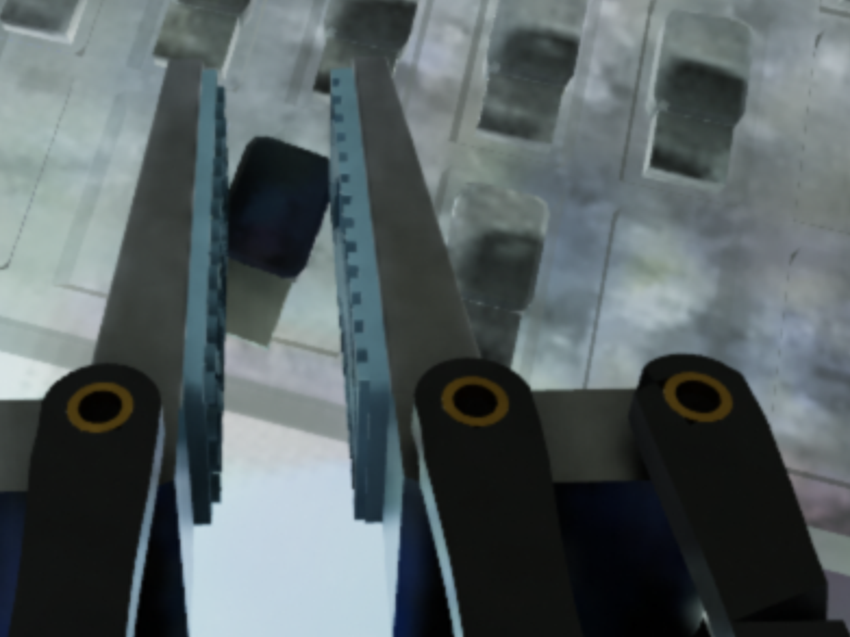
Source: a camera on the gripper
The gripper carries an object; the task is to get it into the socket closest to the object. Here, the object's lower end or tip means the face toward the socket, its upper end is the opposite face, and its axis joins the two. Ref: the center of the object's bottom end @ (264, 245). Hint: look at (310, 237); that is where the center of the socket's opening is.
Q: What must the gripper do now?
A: Tilt the object's upper end 6 deg further from the camera, pivoting on its lower end. Turn it 5 deg anticlockwise, as seen from its upper end. Shift the object 7.2 mm to the right and 3.2 mm further from the camera. Then guide it straight in.
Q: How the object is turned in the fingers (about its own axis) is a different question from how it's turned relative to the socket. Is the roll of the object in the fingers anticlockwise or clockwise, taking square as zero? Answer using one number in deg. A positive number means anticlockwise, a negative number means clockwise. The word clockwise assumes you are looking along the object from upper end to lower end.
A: -21
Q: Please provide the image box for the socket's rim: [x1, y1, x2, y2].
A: [220, 124, 396, 359]
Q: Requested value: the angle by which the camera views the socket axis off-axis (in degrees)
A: 17
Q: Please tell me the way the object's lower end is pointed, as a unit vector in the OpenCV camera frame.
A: [0.01, 0.28, 0.96]
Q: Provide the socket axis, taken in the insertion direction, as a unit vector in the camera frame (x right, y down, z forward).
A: [0.03, 0.38, 0.92]
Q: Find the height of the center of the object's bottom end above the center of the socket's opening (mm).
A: 8.1
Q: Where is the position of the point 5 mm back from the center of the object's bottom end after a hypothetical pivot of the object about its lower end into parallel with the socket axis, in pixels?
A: (262, 235)
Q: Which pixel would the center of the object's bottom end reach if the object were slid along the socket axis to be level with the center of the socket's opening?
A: (266, 260)
